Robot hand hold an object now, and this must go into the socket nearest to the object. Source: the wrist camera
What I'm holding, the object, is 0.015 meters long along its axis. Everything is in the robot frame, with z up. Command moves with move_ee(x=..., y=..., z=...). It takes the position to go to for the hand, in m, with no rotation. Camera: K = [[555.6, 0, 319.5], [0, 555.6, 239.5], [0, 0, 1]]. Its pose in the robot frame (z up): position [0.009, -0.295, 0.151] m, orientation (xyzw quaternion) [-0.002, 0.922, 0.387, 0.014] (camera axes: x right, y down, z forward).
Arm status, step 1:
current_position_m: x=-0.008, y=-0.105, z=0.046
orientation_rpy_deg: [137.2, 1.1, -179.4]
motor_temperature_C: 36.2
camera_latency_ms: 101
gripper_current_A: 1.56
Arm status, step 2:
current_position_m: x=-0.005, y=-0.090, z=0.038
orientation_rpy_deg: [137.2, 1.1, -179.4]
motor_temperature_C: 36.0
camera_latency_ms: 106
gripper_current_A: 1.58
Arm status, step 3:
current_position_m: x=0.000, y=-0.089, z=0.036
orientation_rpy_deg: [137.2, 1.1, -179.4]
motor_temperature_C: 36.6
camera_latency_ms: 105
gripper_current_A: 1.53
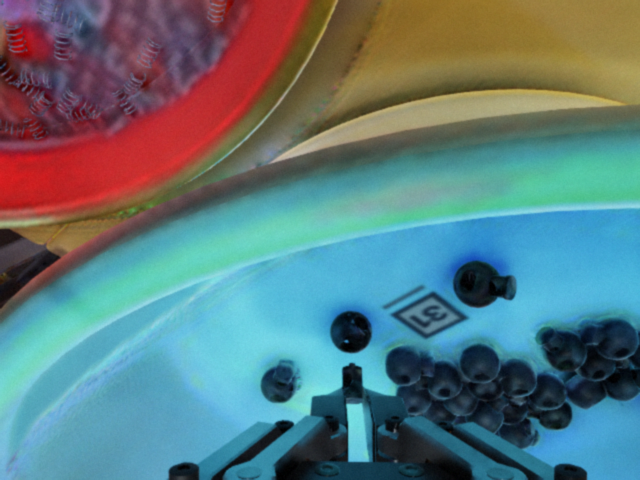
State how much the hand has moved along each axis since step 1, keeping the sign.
x=0.008, y=0.016, z=-0.010
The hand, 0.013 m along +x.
move_ee(x=0.013, y=-0.089, z=0.036)
